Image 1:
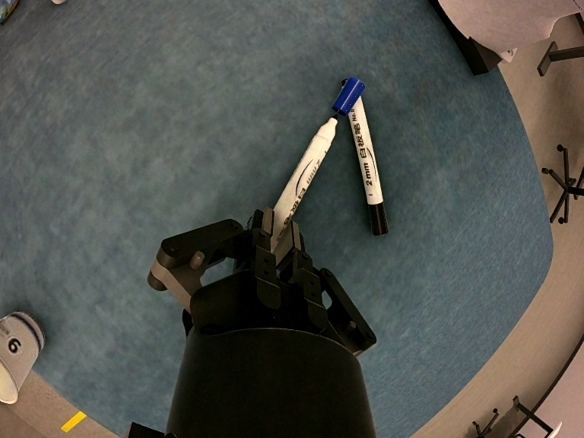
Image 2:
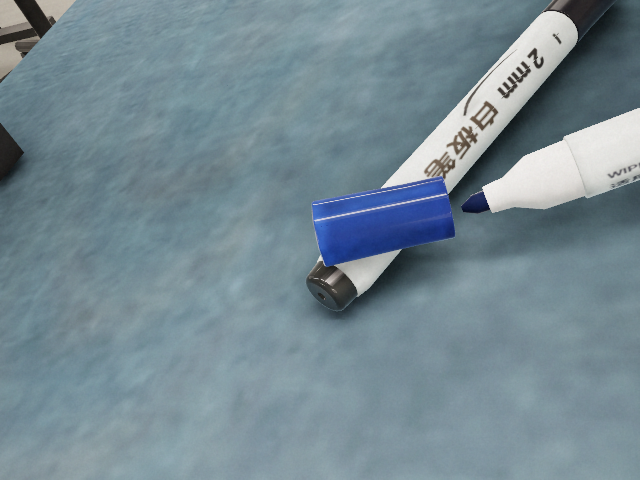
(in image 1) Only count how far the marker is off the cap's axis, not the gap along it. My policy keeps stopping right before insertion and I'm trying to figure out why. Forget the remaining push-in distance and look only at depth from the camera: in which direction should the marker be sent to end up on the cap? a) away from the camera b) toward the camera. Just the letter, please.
b
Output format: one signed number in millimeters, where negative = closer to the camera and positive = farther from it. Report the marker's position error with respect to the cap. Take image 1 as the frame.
1.8
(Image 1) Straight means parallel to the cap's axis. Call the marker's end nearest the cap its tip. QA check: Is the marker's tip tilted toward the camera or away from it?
The tip is tilted 12° away from the camera.
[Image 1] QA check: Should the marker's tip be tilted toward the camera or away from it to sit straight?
The tip should be tilted 12° toward the camera.
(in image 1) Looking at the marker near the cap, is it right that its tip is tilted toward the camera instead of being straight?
No
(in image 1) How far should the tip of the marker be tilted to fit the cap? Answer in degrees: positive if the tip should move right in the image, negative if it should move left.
+2°
